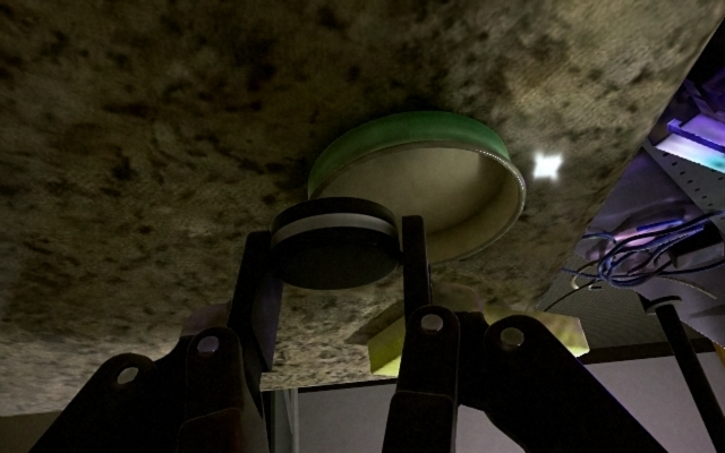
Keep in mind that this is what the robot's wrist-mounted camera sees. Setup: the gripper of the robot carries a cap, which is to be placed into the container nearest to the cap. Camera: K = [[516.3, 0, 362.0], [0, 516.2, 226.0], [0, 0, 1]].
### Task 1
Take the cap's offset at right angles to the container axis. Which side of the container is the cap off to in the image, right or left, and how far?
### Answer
Left, 26 mm

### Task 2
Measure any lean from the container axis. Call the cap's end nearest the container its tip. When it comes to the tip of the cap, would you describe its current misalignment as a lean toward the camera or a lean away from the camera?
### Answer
Toward

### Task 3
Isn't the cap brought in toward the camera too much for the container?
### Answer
Yes
